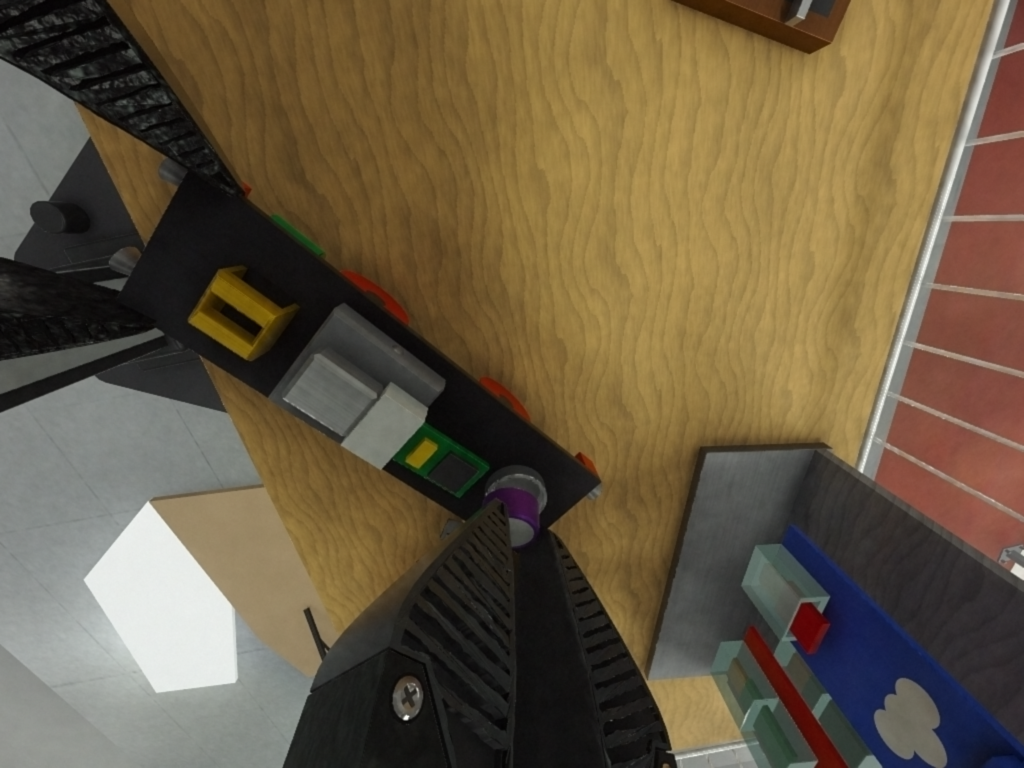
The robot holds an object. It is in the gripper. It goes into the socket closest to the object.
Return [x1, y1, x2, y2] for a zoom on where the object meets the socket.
[430, 360, 610, 540]
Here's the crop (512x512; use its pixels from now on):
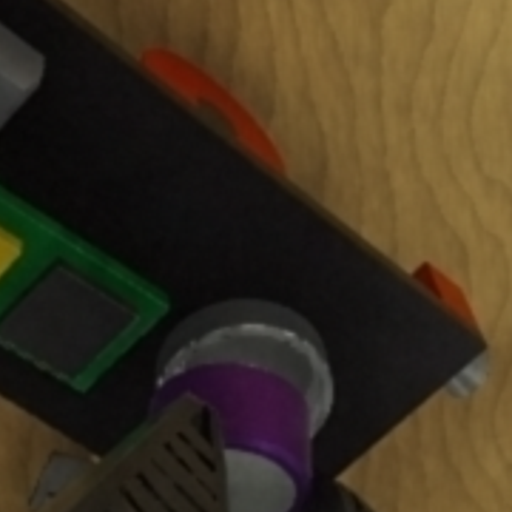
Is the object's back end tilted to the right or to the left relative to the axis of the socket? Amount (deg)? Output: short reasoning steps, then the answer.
Leading end at (229, 411)
10 mm back along its center line: (225, 491)
If it were straight, that would be at (237, 477)
The difference has a component of 13.3 px to the left
At about 9.6 px/mm, that's 13.3 / 9.6 = 1.4 mm
Its back end leans asin(1.4 / 10) = 8° that way, so its leading end points to the right
Answer: 8 degrees left
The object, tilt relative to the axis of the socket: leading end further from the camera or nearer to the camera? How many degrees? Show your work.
If it were straight, the object would be seen about 42° from end-on
It's seen about 53° from end-on
Its back end leans 53 - 42 = 11° further from the camera, so its leading end points nearer to the camera
Answer: 11 degrees nearer
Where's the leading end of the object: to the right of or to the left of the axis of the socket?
left
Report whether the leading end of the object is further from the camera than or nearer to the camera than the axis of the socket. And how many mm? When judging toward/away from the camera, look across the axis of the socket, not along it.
11.4 mm nearer
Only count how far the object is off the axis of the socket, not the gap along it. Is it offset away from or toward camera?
Toward
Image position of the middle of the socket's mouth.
(245, 398)
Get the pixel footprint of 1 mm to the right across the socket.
7.7
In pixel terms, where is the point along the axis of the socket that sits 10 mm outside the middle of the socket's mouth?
(252, 455)
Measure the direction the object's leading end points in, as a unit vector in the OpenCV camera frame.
[0.04, -0.58, 0.81]
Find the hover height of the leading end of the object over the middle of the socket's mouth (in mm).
14.8
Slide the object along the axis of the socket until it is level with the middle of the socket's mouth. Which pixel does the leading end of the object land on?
(221, 329)
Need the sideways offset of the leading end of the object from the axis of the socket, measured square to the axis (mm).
11.6
